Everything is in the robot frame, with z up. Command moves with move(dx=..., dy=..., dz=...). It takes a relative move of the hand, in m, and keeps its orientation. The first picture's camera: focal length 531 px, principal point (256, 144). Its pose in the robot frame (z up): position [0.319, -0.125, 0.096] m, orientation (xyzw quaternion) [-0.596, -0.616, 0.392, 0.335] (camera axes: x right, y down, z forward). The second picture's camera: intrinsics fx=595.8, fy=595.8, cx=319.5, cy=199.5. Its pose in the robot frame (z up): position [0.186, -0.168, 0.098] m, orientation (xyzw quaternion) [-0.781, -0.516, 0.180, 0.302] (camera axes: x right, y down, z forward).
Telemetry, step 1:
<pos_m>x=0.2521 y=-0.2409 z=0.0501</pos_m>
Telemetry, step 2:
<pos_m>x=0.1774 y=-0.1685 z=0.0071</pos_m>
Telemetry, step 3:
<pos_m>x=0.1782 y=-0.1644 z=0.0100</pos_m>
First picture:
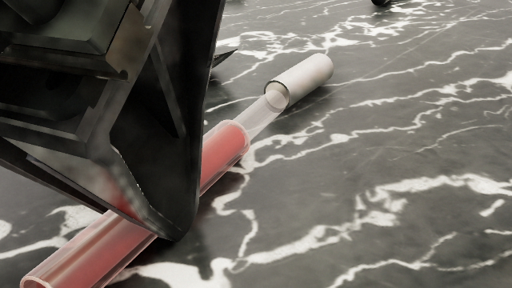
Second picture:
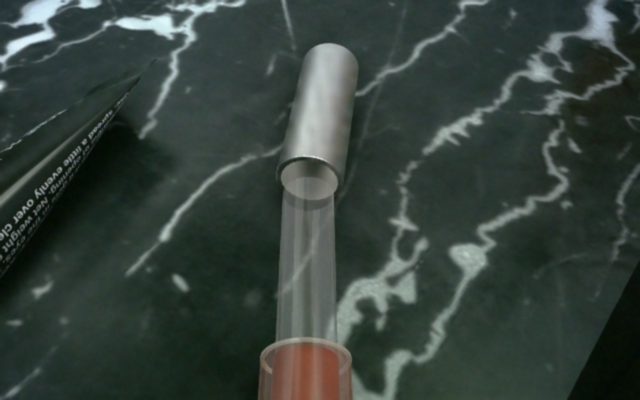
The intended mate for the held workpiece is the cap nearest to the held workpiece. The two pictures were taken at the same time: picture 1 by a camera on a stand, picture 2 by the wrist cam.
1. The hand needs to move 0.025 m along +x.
move(dx=0.0250, dy=0.0000, dz=0.0000)
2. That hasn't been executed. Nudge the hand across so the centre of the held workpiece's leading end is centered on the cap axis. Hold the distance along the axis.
move(dx=0.0000, dy=-0.0001, dz=0.0021)
